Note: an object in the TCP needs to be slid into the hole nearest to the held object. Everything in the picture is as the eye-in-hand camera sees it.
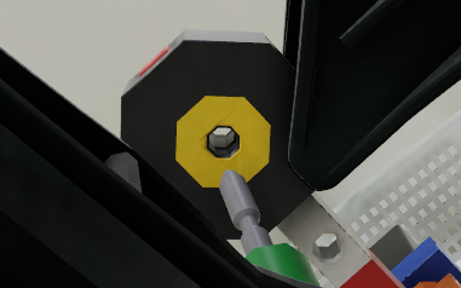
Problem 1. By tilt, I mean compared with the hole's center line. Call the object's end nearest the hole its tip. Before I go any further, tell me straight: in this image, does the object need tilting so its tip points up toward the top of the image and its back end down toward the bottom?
No
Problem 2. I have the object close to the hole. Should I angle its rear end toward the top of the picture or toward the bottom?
Top
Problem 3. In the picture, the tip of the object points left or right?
left
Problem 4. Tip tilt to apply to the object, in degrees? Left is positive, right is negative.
-12°
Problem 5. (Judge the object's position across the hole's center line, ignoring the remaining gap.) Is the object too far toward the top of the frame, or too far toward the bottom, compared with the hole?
Too far toward the bottom
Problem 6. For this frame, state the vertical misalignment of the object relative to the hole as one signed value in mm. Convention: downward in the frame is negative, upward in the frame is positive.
-4.1 mm
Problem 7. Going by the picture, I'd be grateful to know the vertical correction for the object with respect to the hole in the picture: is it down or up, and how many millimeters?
Up, 4.1 mm
